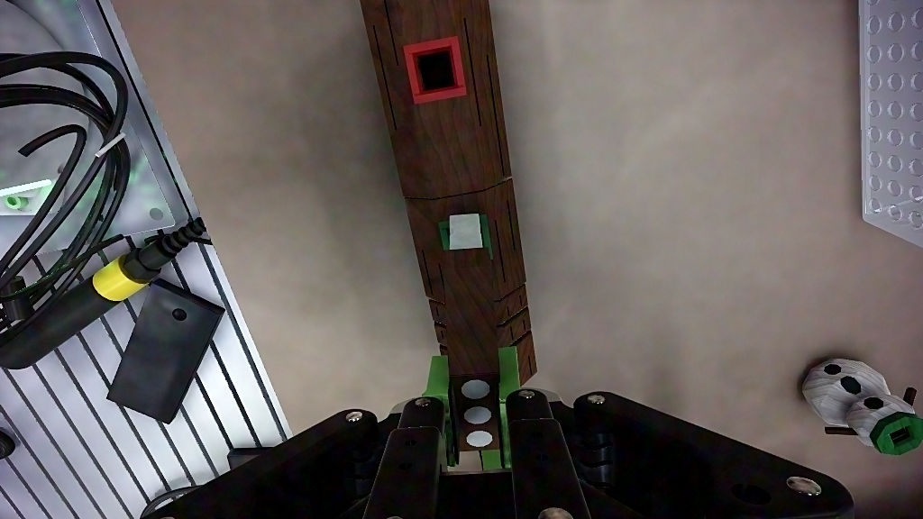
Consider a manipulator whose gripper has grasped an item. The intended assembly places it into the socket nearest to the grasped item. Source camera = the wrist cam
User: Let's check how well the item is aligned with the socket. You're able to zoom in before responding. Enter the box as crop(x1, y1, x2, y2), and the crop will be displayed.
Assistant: crop(400, 170, 530, 300)
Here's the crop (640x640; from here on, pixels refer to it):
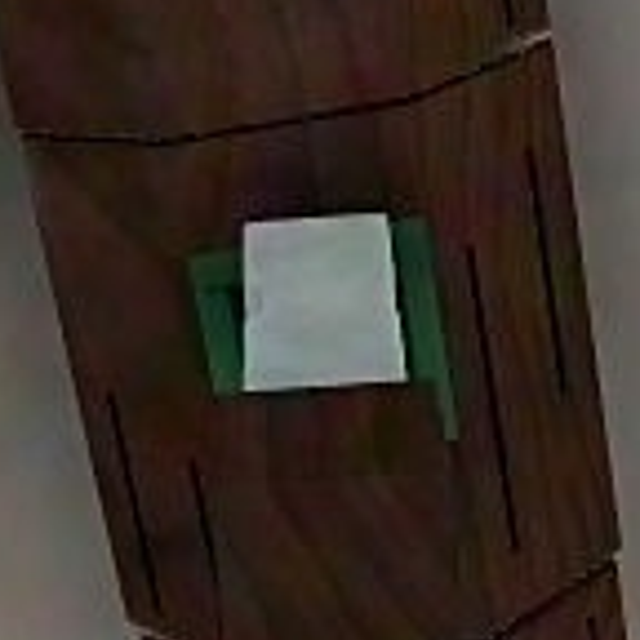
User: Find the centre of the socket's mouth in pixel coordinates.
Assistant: (325, 349)
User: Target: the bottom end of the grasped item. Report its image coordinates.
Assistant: (318, 261)
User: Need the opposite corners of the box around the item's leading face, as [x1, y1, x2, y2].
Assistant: [255, 205, 379, 316]
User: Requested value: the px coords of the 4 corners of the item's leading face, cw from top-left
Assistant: (255, 214), (373, 205), (379, 308), (264, 316)
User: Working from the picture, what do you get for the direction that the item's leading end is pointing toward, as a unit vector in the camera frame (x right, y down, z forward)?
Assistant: [-0.02, -0.55, 0.83]
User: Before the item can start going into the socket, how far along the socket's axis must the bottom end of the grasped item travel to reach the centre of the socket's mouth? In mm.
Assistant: 3.8 mm
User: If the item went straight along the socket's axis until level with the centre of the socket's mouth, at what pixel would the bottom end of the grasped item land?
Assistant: (317, 249)
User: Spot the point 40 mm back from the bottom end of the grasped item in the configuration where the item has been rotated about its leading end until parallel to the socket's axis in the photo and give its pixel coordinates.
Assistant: (331, 422)
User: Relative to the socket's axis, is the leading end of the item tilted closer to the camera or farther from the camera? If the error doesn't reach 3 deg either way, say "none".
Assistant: Closer
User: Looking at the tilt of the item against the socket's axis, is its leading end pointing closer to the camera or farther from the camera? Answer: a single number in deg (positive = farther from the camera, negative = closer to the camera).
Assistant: -13
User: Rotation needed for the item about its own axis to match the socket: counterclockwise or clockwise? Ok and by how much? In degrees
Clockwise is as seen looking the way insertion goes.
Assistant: Counterclockwise, 6 deg
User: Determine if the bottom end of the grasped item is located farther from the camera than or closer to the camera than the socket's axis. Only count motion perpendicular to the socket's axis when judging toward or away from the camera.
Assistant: Closer
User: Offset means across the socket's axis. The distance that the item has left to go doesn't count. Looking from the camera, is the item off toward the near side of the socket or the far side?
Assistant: Near side
